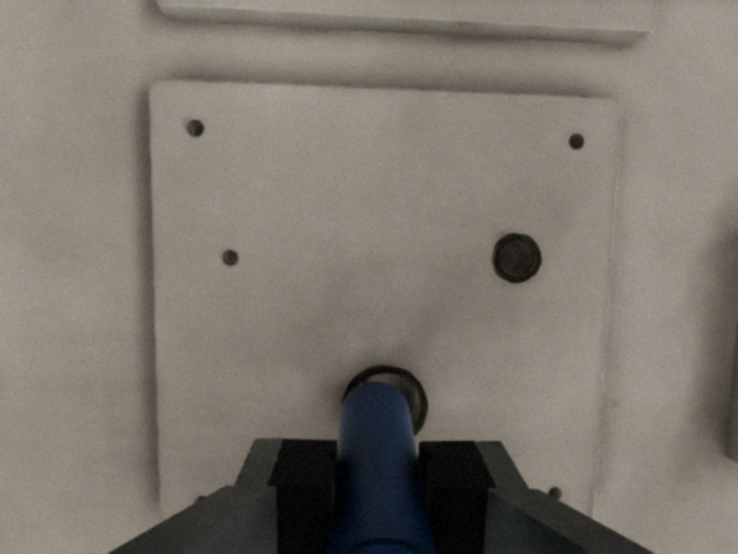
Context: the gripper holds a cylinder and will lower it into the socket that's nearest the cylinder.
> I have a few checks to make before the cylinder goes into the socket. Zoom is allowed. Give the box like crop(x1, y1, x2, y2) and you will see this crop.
crop(180, 224, 510, 554)
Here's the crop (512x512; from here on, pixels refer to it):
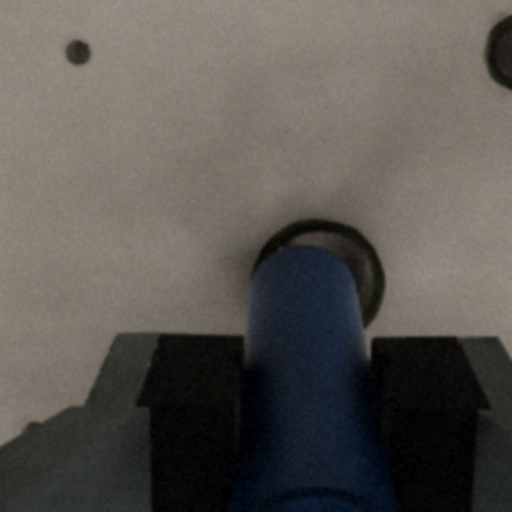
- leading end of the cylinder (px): [302, 292]
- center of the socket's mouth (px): [318, 286]
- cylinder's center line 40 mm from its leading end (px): [312, 492]
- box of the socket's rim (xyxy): [263, 231, 372, 339]
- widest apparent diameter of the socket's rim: 112 px
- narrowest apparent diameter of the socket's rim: 106 px
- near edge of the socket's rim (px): [304, 233]
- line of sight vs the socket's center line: 22°
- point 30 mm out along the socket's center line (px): [346, 378]
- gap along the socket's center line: 6.9 mm
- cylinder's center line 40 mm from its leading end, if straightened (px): [339, 448]
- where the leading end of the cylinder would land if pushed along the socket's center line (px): [298, 276]
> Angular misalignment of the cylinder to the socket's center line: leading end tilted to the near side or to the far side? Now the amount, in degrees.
near side, 6°
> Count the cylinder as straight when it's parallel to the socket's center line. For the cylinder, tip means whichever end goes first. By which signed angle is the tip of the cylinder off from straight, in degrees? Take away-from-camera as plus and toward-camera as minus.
-6°
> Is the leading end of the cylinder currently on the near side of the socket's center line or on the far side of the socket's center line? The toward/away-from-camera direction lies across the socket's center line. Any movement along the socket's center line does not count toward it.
near side
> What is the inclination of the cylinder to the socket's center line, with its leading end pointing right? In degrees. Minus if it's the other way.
5
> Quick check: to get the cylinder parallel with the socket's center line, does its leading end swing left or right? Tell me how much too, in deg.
left, 5°
